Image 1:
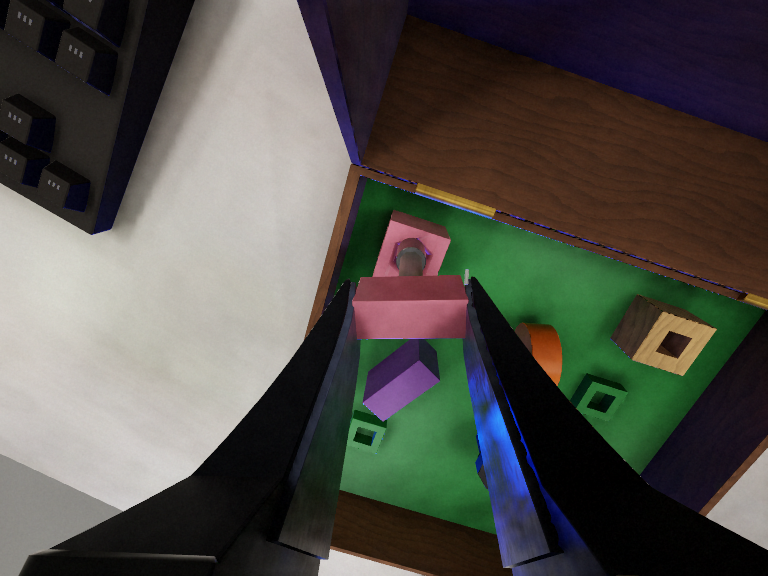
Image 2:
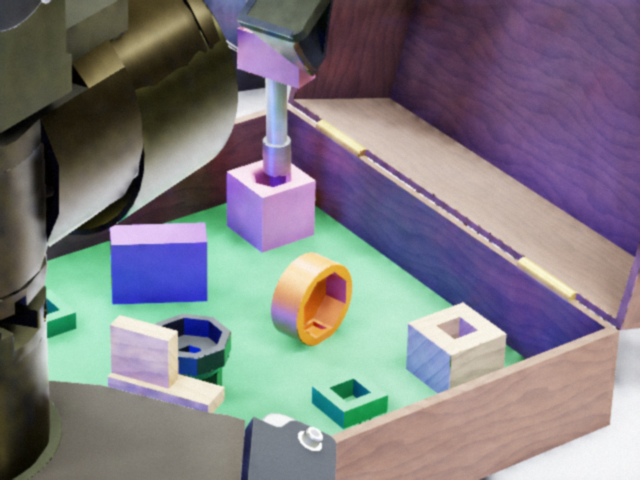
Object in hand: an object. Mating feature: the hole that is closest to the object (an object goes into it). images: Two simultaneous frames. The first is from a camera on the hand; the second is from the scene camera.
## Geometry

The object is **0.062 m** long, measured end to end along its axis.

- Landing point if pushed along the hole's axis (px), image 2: (277, 172)
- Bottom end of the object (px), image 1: (411, 250)
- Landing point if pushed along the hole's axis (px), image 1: (411, 250)
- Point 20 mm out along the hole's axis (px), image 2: (271, 132)
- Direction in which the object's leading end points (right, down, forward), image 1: [0.07, -0.38, 0.92]
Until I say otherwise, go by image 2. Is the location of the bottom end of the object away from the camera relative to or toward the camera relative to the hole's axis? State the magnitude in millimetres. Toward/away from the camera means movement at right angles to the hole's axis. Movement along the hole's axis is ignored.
Away, 3 mm
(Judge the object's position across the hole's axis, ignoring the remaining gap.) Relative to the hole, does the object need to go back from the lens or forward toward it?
Forward toward the lens, 3 mm.
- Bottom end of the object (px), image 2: (277, 170)
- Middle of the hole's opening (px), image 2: (271, 175)
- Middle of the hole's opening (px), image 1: (410, 259)
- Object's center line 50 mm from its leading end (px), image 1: (410, 301)
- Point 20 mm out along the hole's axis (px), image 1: (410, 274)
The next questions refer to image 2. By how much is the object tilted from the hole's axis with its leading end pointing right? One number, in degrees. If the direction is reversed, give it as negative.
+1
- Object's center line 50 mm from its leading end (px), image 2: (276, 59)
